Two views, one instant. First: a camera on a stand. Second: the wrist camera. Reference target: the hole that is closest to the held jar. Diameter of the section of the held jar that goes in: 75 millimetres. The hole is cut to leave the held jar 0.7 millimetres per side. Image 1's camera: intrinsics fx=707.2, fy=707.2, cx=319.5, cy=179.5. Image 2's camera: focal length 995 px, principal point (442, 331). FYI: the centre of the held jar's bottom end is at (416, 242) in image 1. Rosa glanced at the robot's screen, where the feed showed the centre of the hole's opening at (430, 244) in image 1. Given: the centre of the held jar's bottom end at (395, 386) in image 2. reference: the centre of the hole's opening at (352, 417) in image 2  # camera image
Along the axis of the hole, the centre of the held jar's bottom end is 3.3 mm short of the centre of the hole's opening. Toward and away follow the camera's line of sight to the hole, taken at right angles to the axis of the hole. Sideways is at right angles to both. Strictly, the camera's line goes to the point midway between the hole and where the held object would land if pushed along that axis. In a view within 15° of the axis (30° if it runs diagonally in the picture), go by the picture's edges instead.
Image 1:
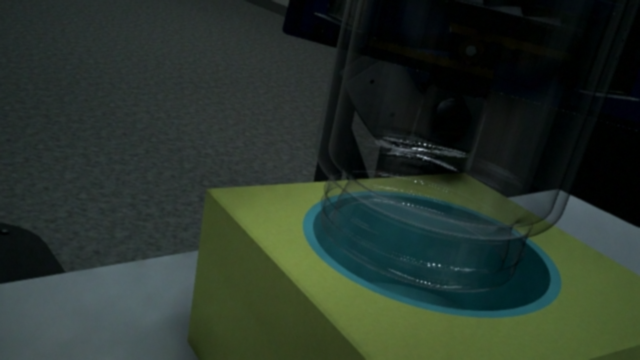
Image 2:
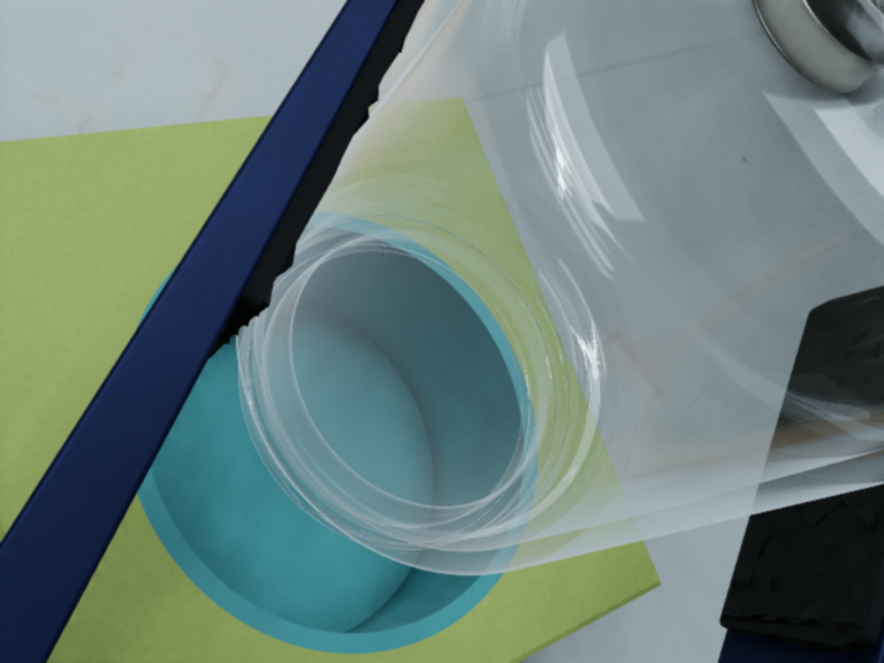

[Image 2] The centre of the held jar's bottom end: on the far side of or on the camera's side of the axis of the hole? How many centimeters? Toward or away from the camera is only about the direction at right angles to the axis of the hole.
0.94 cm to the far side
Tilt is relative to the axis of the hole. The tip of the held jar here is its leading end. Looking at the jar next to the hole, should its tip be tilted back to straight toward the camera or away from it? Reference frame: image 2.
Its tip should be tilted back toward the camera.
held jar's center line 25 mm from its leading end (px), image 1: (438, 167)
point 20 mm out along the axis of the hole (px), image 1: (445, 187)
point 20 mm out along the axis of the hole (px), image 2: (403, 386)
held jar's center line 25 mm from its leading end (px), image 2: (458, 344)
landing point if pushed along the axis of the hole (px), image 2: (387, 391)
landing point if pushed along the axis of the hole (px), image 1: (413, 251)
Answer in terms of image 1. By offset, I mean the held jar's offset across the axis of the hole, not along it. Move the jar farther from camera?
Yes
